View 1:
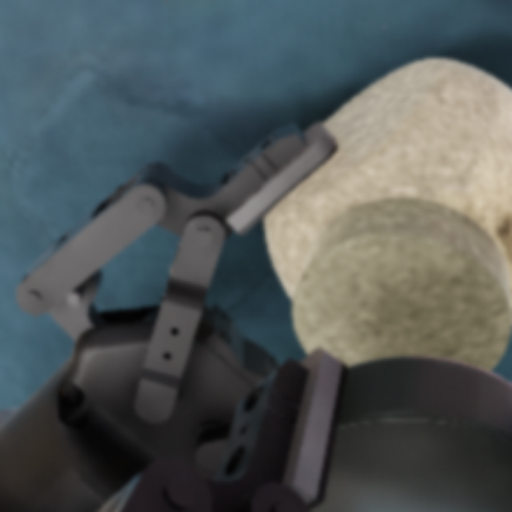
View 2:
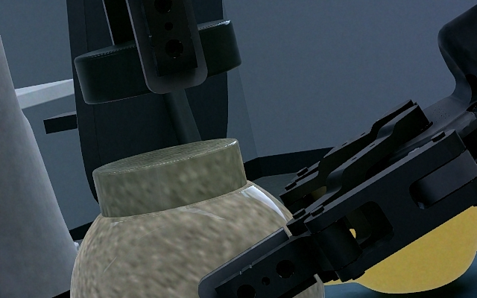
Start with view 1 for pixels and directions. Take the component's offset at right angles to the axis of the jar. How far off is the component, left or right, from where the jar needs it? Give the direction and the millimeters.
8 mm right
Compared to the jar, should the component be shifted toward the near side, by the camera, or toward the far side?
Toward the near side, 16 mm.
